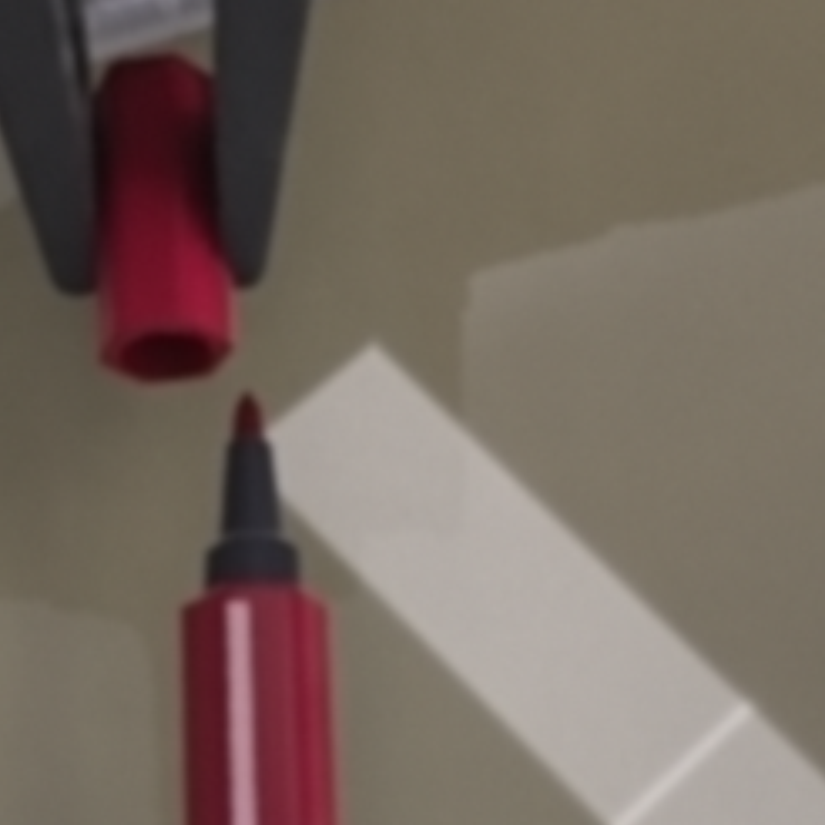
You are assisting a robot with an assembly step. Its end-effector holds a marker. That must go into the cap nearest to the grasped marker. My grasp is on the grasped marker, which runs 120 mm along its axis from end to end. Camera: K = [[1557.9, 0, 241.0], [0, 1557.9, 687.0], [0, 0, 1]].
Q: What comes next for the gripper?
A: Move the marker 6.4 mm left and 8.2 mm to the far side. Then slide it straight in.
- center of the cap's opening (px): (166, 356)
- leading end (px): (247, 390)
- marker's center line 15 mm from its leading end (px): (252, 573)
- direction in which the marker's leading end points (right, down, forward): [-0.03, -0.96, 0.27]
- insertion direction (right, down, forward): [-0.05, -0.96, 0.27]
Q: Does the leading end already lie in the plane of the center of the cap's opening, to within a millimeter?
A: no
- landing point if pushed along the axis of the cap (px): (242, 302)
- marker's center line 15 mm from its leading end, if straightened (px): (257, 572)
